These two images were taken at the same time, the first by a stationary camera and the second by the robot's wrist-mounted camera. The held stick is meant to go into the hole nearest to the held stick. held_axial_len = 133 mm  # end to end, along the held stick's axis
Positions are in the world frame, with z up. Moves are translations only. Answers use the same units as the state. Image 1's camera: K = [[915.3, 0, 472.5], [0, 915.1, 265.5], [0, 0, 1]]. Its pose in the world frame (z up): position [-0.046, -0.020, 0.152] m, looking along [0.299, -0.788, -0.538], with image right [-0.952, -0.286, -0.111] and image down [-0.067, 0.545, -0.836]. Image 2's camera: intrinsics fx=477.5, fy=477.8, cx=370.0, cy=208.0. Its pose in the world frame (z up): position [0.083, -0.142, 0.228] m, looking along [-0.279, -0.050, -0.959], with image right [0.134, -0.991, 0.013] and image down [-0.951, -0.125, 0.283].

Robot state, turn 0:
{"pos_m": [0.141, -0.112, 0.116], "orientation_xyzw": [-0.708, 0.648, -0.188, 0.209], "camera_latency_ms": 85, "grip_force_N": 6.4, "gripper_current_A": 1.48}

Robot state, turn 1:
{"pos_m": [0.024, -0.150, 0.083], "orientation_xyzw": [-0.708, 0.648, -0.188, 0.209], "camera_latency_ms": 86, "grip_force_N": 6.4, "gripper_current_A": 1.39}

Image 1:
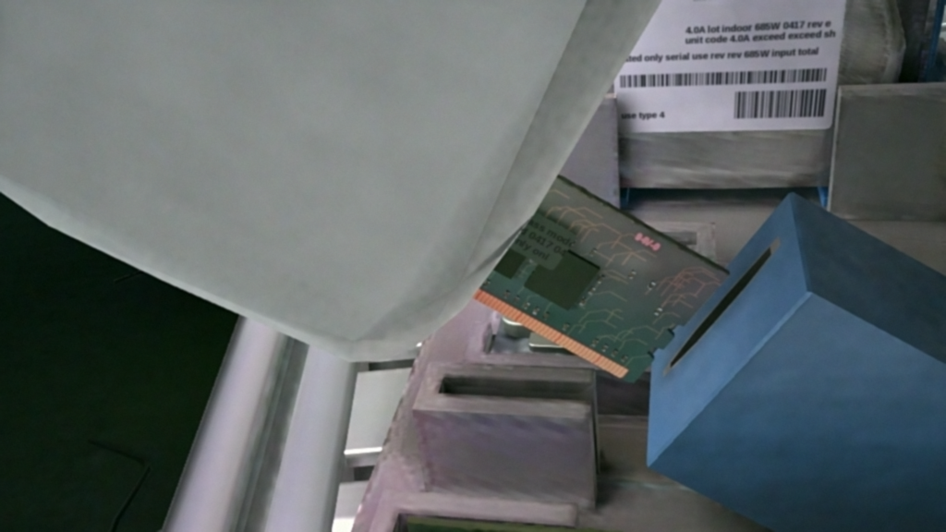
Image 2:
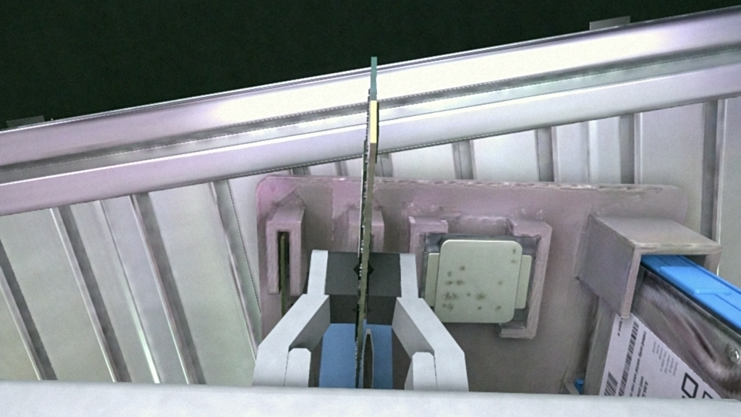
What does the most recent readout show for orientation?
[-0.708, 0.648, -0.188, 0.209]

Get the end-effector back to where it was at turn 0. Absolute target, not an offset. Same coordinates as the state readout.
[0.141, -0.112, 0.116]

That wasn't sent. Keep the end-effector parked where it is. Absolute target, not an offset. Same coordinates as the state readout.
[0.024, -0.150, 0.083]

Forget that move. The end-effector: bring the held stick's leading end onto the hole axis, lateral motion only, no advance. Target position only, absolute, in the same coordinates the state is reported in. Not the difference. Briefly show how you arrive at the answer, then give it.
Now at [0.024, -0.150, 0.083]
Move by [-0.002, -0.005, 0.004]
x: 0.024 - 0.002 = 0.022
y: -0.150 - 0.005 = -0.155
z: 0.083 + 0.004 = 0.087
=> [0.022, -0.155, 0.087]
